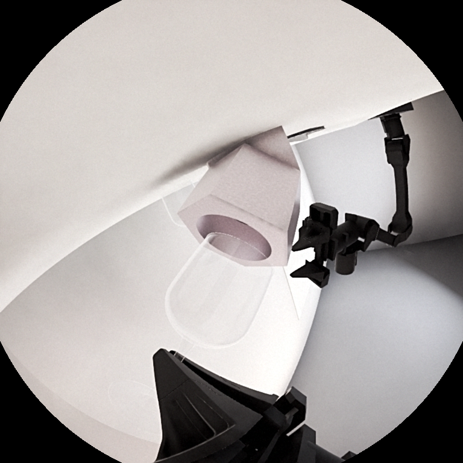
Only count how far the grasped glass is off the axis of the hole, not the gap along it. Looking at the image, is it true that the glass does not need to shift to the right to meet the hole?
Yes
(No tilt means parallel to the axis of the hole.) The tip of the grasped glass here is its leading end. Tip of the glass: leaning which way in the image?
Right
